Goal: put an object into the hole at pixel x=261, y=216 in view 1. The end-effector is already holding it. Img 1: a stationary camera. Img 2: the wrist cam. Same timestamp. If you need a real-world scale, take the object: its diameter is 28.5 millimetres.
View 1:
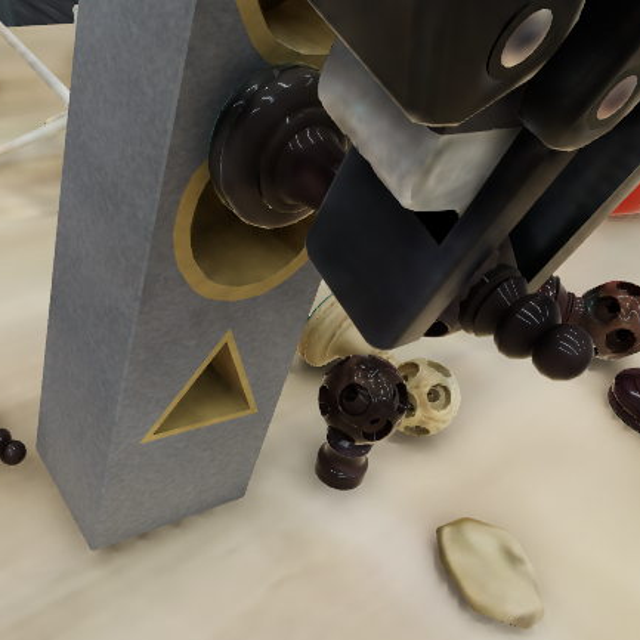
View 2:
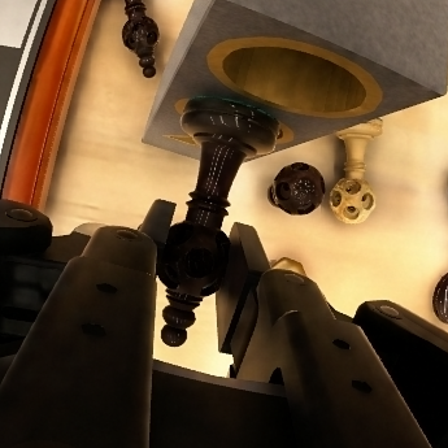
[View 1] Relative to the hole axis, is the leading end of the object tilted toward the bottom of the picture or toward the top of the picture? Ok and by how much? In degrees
Up, 1°
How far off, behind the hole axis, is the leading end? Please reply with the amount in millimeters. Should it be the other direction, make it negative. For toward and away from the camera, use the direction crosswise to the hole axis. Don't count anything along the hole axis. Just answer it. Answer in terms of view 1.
-12.0
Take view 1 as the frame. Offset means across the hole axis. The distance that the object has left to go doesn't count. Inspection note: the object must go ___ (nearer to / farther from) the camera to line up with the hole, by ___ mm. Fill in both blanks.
Farther from, 12.0 mm
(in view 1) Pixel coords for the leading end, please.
(272, 139)
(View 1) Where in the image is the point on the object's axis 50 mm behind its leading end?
(474, 292)
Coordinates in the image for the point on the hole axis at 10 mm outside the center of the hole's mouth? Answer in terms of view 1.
(291, 241)
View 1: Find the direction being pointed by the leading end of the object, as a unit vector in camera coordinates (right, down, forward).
[-0.55, -0.61, 0.58]
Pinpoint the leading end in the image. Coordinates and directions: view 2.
(234, 113)
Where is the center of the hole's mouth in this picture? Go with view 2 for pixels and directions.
(233, 123)
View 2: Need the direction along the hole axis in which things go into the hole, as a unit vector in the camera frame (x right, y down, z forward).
[0.26, -0.95, 0.17]
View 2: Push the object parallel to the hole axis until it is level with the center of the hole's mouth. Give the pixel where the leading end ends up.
(235, 107)
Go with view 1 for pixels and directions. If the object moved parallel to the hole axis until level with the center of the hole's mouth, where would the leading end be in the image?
(266, 134)
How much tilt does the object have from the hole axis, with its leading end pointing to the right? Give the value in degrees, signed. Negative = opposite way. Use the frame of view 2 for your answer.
0
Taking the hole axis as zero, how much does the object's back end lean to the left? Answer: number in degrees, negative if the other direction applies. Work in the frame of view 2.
0
